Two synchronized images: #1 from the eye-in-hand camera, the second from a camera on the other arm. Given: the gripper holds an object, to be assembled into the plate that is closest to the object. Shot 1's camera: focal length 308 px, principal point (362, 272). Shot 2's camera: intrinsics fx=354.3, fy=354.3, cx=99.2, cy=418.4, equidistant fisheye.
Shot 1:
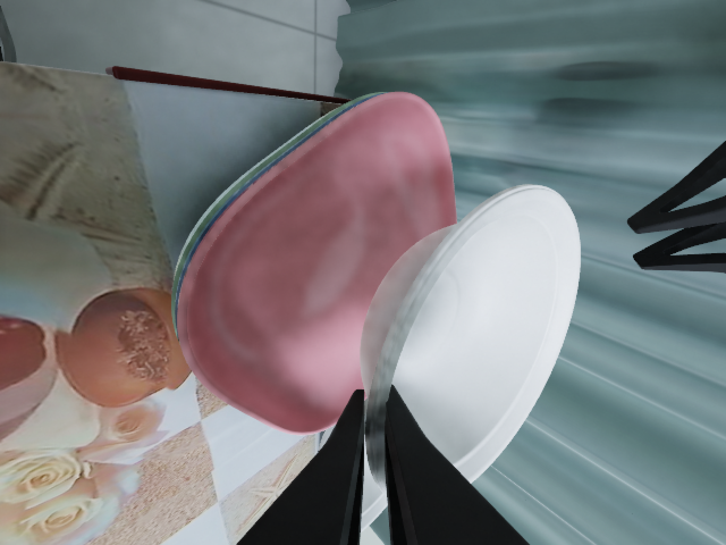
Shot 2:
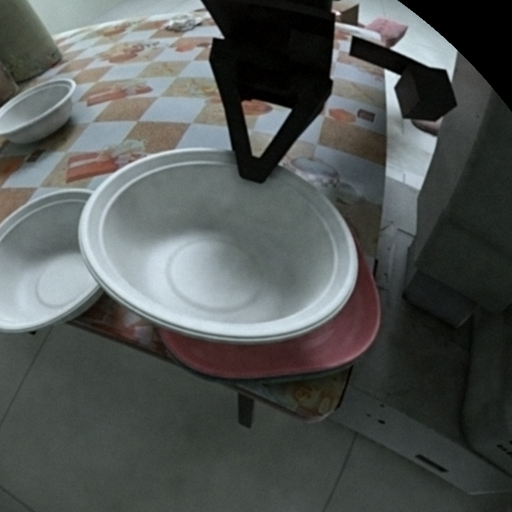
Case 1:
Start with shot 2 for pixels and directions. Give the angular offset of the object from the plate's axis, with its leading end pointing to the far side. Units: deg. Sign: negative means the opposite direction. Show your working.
If it were straight, the object would be seen about 35° from end-on
It's seen about 41° from end-on
Its rear end leans 41 - 35 = 6° to the far side, so its leading end points to the near side
So: -6

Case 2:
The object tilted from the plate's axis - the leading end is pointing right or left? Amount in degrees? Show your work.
Leading end at (216, 272)
30 mm back along its center line: (220, 235)
If it were straight, that would be at (209, 239)
The difference has a component of 11.0 px right
At about 1.97 px/mm, that's 11.0 / 1.97 = 5.6 mm
Its rear end leans asin(5.6 / 30) = 11° that way, so its leading end points left
So: 11 deg left

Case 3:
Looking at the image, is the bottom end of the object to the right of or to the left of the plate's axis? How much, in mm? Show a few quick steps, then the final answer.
Leading end at (216, 272), plate at (261, 265)
Gap along the axis ≈ 15.5 mm
Pushed straight in, it lands at (218, 287)
Its miss has a component of 44.1 px left
Scale that way ≈ 1.61 px/mm
Offset = 44.1 / 1.61 = 27.4 mm
So: 27.4 mm left

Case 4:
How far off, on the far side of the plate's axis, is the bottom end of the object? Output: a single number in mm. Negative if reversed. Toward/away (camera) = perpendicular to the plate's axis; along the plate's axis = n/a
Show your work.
Shot 2: leading end at (216, 272), plate at (261, 265)
Shot 1: leading end at (423, 316), plate at (371, 287)
Let g be the gap along the axis, d the offset away from shot 2's camera, and s the offset to the right in shot 2
s ≈ -27.5 mm
In shot 2 it looks -5.9 mm out along the axis: 0.59 g + 0.8 d + 0.08 s = -5.9
In shot 1 it looks 30.8 mm out along the axis: 0.83 g - 0.29 d - 0.48 s = 30.8
Solving: g = 15.6 mm, d = -16.1 mm
So: -16.1
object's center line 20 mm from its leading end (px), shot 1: (455, 333)
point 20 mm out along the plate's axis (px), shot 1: (405, 306)
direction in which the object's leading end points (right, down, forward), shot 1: [-0.60, -0.28, 0.75]
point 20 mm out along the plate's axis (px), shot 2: (261, 244)
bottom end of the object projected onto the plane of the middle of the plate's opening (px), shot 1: (400, 304)

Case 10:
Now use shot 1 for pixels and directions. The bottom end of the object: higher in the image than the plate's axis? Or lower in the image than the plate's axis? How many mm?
0.4 mm lower

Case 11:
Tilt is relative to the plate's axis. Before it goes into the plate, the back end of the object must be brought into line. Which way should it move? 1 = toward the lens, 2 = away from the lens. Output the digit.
2

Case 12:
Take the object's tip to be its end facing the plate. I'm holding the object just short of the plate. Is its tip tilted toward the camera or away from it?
Away from the camera.
